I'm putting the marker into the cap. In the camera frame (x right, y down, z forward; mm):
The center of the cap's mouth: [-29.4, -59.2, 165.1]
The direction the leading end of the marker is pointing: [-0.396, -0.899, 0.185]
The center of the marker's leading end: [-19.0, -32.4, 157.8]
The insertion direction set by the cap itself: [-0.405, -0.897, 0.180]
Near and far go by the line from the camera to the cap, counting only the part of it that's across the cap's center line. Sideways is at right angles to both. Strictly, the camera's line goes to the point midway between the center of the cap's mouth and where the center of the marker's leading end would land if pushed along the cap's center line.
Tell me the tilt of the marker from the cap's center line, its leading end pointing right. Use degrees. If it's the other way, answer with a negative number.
1

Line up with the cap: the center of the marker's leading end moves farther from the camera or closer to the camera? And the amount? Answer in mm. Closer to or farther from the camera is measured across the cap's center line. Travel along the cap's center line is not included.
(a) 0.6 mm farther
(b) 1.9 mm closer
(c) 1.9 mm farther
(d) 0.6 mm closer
c

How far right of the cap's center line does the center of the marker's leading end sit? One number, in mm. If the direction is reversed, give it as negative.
-1.6
